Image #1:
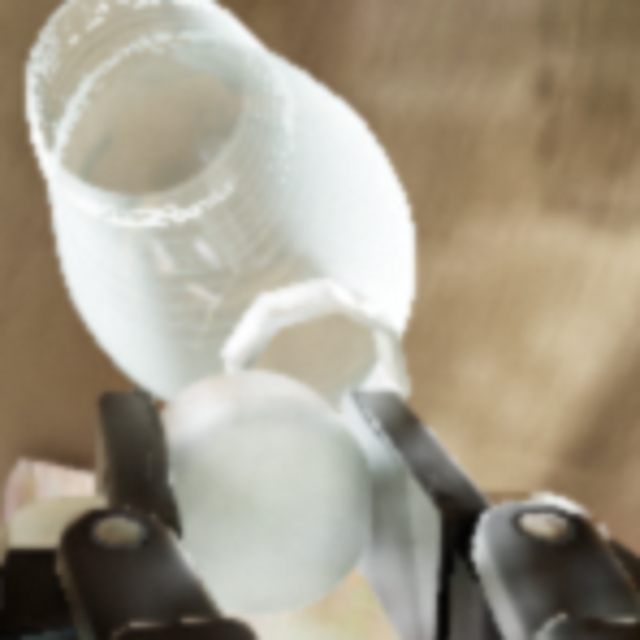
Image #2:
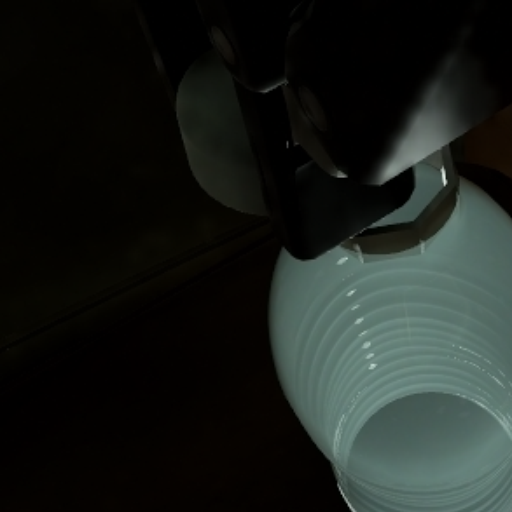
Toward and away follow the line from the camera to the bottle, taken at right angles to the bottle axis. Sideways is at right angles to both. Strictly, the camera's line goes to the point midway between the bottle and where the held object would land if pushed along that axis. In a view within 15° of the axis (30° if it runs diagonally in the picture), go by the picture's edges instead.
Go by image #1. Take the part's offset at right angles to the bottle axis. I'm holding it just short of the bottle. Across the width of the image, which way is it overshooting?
To the left.

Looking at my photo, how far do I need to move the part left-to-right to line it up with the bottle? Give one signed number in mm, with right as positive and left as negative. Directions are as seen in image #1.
+15.0 mm

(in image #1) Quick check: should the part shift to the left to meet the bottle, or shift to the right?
It should shift to the right.

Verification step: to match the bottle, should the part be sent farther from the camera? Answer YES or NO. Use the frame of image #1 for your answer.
NO

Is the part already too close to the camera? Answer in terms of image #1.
No

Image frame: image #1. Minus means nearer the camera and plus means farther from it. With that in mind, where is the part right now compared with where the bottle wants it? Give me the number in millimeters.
+4.4 mm

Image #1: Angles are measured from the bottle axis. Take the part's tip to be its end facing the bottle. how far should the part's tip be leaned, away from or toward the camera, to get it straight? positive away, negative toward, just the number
-9°

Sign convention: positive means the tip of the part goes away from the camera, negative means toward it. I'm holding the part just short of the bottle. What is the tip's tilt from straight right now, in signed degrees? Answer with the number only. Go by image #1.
9

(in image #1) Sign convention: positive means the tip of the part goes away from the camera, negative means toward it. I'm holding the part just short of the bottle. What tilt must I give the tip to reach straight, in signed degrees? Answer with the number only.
-9
